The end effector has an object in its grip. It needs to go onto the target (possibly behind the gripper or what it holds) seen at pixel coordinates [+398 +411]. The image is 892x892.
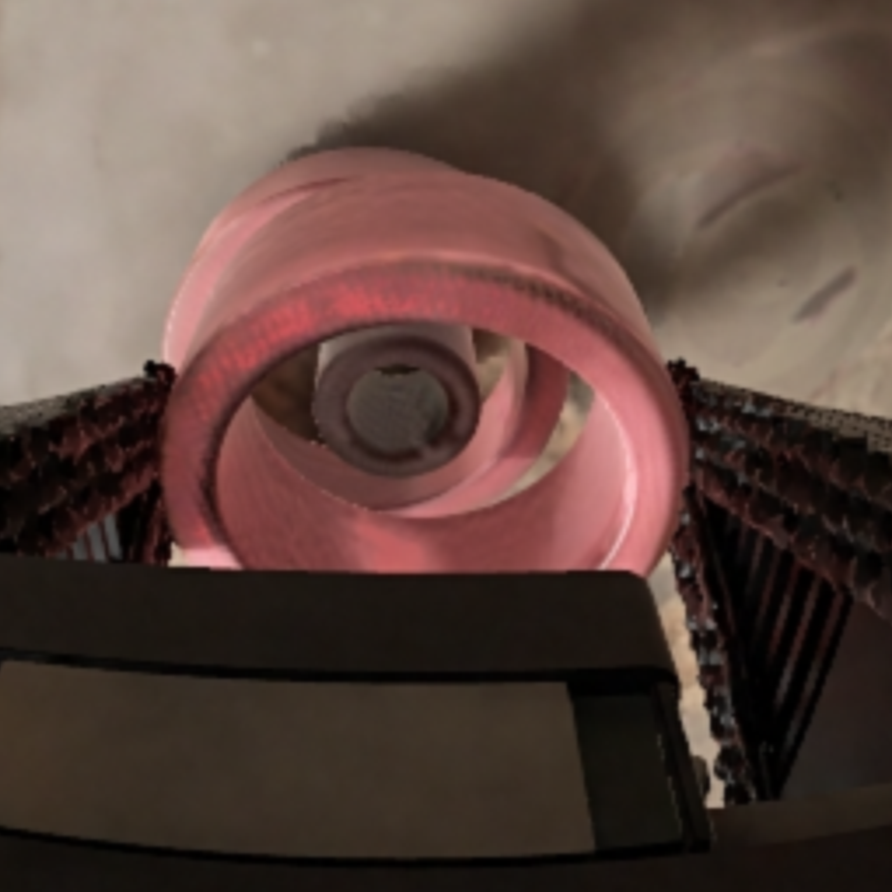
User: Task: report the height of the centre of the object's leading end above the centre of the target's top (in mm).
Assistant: 8.1
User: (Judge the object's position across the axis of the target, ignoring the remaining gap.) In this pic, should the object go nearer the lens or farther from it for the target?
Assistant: Farther
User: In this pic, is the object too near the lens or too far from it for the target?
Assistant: Too near
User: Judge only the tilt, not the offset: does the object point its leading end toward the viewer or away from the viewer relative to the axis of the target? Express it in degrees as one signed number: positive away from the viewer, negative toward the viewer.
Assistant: -5
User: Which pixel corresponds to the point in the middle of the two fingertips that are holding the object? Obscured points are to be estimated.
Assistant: (422, 416)
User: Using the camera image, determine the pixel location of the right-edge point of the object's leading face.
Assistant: (647, 376)
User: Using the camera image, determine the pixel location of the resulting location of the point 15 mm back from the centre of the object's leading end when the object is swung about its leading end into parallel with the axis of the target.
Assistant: (425, 434)
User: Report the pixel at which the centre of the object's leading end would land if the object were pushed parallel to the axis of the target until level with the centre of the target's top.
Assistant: (421, 358)
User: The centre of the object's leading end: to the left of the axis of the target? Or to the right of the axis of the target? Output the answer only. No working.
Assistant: right
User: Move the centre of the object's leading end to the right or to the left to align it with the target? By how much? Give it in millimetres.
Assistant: 4.1 mm left
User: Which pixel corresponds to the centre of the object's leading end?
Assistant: (422, 382)
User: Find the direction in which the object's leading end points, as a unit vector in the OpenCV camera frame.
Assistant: [-0.02, -0.48, 0.88]
